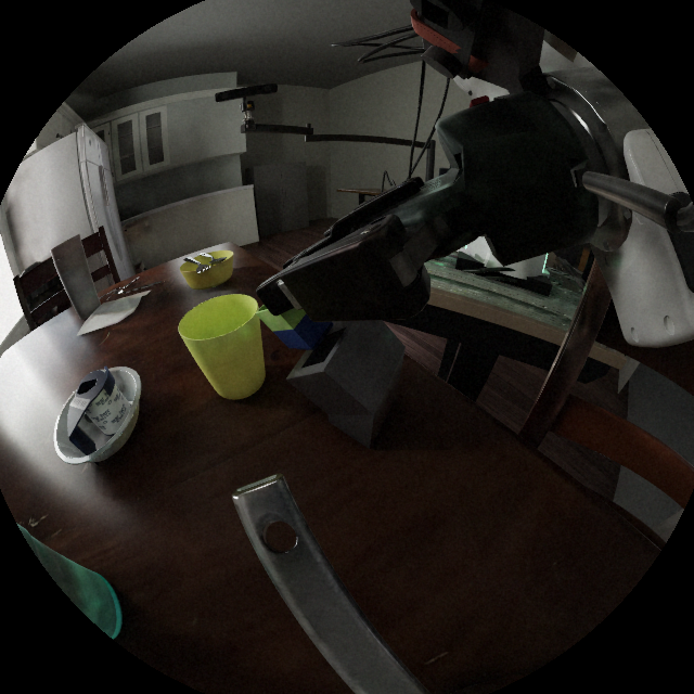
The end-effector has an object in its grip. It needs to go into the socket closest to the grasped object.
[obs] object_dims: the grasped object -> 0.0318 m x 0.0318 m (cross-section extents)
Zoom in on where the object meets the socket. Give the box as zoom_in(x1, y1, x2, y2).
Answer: zoom_in(260, 290, 370, 400)
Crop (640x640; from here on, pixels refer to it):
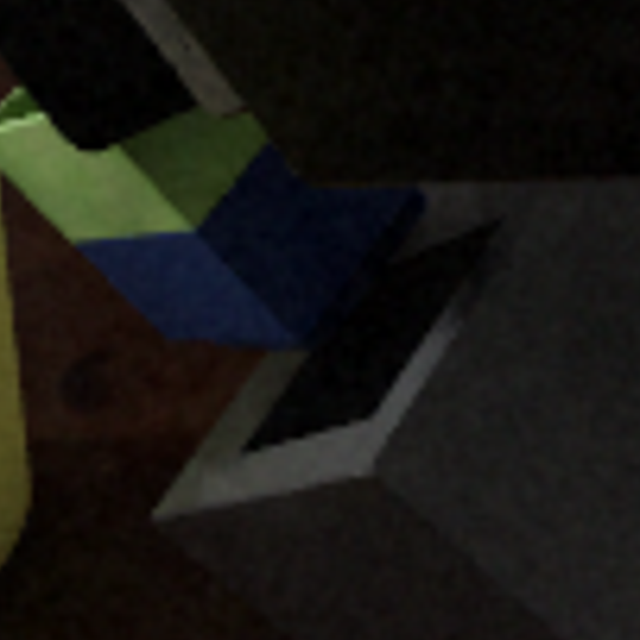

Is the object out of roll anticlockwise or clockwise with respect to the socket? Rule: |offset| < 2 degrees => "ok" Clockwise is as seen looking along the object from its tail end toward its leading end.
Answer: clockwise

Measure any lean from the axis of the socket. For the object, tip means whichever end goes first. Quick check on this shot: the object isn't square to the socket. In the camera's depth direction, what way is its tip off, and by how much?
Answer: Away from the camera, 11°

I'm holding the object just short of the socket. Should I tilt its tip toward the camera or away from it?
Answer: Toward the camera.

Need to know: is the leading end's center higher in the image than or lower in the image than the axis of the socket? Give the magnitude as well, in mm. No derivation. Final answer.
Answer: 2 mm higher

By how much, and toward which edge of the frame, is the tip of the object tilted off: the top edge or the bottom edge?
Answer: 4° toward the bottom edge

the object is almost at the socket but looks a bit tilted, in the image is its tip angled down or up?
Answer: its tip is angled down.

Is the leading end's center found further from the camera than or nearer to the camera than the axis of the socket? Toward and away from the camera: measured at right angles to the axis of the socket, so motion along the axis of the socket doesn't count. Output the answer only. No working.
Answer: further

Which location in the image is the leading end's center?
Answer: [321, 274]

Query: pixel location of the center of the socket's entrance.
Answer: [367, 338]

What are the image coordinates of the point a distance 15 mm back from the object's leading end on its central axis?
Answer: [248, 193]

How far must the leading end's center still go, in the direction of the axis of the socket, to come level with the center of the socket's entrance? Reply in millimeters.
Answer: 7 mm

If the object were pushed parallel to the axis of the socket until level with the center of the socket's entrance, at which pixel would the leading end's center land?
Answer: [359, 310]

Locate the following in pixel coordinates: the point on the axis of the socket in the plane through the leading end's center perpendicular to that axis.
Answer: [327, 300]

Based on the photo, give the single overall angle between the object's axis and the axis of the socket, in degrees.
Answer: 12
